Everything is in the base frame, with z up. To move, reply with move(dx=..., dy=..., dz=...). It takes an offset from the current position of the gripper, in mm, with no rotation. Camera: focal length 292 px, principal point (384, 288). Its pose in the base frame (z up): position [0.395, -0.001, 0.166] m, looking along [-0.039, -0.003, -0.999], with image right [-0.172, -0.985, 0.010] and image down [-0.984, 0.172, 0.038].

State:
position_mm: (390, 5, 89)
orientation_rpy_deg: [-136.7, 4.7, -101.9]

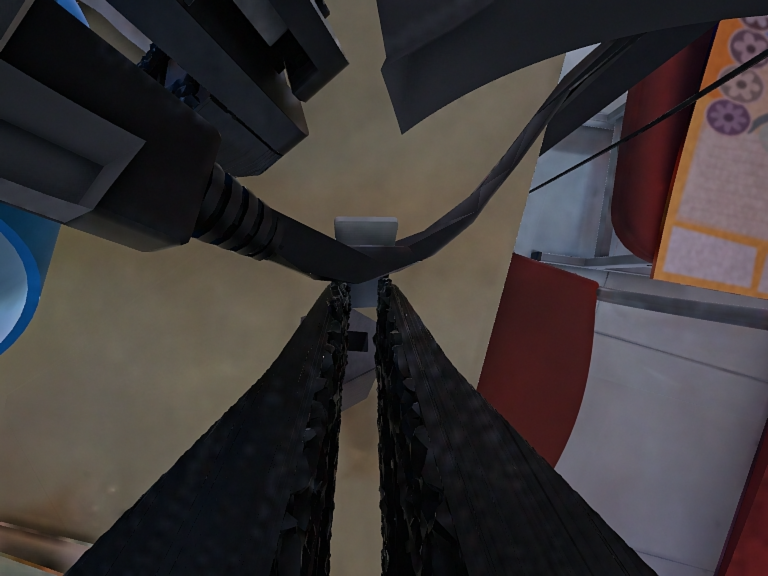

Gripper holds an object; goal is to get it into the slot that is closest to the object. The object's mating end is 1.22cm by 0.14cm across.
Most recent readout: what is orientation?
[-136.7, 4.7, -101.9]
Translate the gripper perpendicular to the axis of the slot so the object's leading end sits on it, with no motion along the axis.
move(dx=1, dy=4, dz=1)
